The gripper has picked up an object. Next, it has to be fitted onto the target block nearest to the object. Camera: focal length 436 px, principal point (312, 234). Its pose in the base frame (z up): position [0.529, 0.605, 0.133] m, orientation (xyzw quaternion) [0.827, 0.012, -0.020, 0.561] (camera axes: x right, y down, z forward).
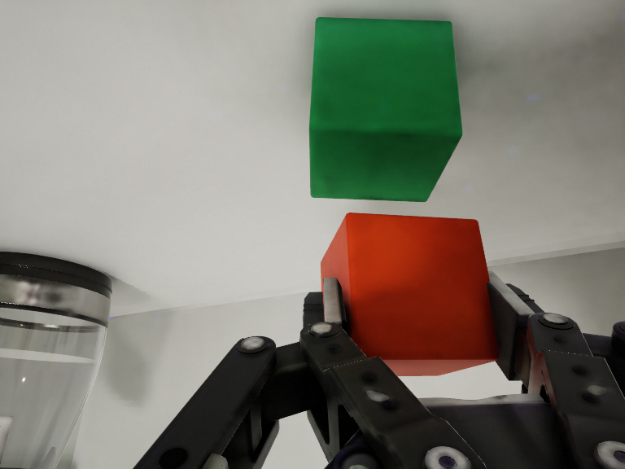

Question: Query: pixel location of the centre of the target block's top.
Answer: (376, 171)
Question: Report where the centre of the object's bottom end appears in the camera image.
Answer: (391, 241)
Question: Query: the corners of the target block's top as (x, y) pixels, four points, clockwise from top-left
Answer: (308, 129), (464, 135), (427, 203), (309, 198)
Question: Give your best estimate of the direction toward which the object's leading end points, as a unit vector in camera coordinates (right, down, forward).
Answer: [-0.03, -0.91, 0.40]
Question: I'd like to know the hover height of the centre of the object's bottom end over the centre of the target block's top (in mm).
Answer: 18.7 mm
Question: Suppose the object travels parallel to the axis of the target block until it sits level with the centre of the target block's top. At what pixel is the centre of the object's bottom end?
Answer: (390, 200)
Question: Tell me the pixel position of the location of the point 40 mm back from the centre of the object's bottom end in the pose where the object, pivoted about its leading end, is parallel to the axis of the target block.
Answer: (393, 342)
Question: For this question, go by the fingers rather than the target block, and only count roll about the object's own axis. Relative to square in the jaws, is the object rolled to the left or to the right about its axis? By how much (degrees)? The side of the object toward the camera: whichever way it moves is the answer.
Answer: right, 13°
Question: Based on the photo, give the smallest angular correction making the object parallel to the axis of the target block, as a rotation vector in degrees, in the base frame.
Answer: [2, -4, 0]
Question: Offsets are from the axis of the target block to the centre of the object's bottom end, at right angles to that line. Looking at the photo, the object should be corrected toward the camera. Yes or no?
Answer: Yes
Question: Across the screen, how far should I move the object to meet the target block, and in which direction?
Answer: 5.4 mm to the left
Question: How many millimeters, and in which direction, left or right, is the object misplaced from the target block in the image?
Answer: 5.4 mm, right
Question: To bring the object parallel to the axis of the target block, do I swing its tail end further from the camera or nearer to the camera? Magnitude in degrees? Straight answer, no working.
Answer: further, 1°
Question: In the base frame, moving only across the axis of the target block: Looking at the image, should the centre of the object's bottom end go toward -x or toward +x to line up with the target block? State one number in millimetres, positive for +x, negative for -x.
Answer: -9.0
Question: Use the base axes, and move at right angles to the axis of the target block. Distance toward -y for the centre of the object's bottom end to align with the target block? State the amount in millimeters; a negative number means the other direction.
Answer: -22.8
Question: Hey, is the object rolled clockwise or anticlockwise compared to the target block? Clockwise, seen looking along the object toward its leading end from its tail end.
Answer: clockwise
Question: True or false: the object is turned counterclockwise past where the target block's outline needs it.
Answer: False
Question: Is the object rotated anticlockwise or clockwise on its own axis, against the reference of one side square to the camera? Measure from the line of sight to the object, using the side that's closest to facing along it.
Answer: clockwise
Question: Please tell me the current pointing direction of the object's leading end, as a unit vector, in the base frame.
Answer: [-0.07, -0.04, -1.00]
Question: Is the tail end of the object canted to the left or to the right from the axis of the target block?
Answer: right
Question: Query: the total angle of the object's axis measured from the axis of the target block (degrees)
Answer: 5°
